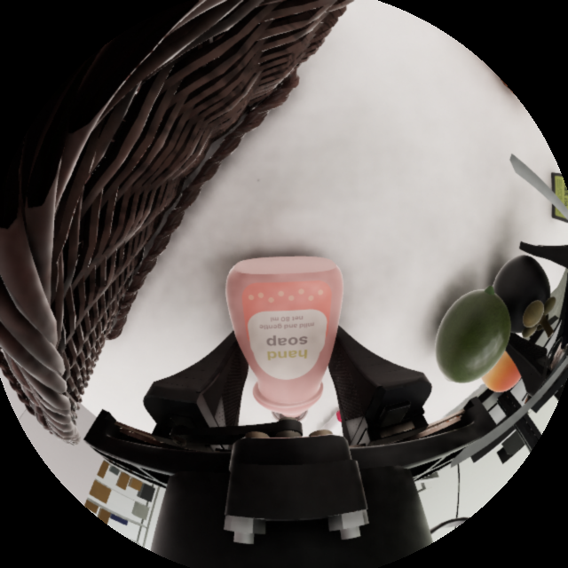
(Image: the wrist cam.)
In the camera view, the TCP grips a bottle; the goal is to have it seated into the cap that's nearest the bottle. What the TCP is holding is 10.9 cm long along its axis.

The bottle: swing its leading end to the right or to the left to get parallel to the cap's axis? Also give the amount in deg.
Right, 0.1°
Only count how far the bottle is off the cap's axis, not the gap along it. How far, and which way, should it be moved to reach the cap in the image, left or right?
1.6 mm left
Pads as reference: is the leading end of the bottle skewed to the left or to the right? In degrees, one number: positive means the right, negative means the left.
-1.1
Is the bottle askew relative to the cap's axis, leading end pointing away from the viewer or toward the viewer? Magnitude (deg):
Away, 0.8°
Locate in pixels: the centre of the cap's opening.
x=289, y=408
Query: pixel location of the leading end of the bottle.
x=291, y=407
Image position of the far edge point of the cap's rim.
x=289, y=396
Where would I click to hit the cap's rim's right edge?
x=305, y=408
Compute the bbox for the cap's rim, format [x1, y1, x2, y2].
[273, 396, 305, 421]
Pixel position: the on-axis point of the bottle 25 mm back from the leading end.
x=292, y=387
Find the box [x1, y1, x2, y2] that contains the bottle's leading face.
[279, 397, 304, 417]
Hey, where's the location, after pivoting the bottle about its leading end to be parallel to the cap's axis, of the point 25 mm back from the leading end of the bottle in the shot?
x=291, y=387
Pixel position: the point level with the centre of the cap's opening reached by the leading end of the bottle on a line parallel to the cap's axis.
x=291, y=409
